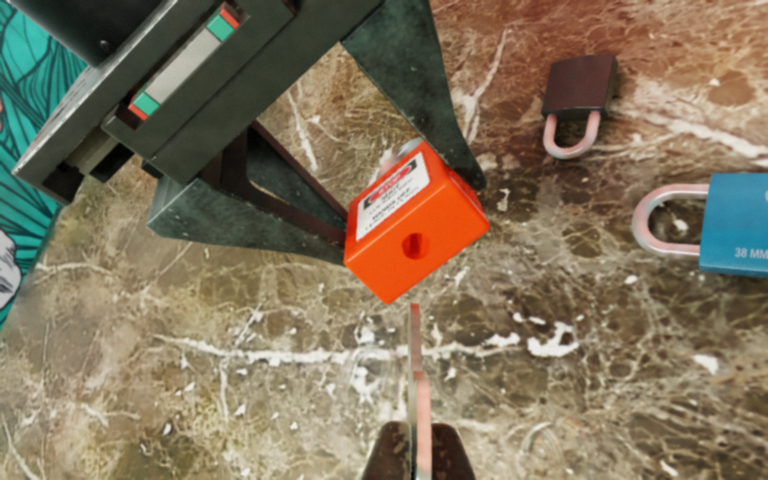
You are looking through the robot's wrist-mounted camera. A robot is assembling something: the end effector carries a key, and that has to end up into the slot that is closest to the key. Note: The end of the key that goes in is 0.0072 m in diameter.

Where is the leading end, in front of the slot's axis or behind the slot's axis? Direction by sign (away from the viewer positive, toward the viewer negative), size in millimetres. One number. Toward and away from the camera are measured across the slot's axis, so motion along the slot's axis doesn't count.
2.1
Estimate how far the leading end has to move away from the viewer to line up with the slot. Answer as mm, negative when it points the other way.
-2.1
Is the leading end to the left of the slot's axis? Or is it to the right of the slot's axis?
left
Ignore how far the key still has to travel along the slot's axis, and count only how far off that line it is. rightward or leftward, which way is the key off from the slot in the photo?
leftward
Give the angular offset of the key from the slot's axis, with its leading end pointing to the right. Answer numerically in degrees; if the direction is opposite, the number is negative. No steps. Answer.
3
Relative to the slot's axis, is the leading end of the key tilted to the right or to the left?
right
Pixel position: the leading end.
(413, 309)
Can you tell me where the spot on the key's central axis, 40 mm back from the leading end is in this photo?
(416, 438)
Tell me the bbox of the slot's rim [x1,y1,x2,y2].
[401, 232, 431, 259]
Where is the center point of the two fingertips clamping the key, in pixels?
(418, 442)
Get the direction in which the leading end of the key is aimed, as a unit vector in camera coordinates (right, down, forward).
[0.03, -0.44, 0.90]
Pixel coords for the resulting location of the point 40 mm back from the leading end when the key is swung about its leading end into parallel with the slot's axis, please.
(430, 437)
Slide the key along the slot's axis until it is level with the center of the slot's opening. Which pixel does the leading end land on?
(405, 254)
